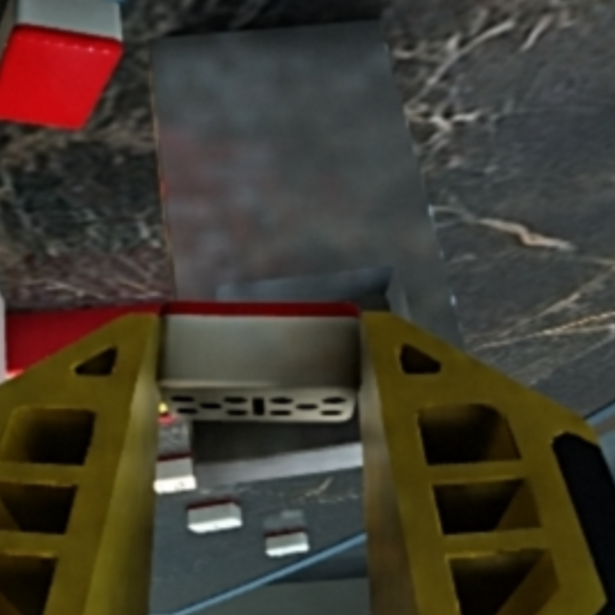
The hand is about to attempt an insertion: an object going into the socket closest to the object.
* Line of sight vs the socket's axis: 23°
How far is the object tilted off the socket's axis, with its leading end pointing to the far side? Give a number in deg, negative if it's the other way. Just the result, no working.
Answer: 5
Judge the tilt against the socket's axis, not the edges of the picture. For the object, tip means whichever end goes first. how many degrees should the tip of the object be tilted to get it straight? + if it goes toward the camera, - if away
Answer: +5°
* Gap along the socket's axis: 10.3 mm
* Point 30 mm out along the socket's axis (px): (335, 244)
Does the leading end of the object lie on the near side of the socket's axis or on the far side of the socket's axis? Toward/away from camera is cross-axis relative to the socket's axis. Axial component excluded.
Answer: Near side
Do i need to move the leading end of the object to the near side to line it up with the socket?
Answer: No
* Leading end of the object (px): (260, 382)
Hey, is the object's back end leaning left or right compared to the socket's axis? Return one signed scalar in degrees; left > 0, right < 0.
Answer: 3
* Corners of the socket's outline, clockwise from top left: (214, 285), (398, 264), (418, 353), (227, 379)
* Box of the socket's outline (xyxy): [214, 264, 418, 379]
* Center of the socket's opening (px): (316, 320)
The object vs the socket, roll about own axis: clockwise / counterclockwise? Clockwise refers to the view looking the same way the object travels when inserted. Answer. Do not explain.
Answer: Clockwise
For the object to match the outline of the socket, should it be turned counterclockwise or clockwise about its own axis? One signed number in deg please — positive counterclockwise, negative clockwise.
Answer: 9
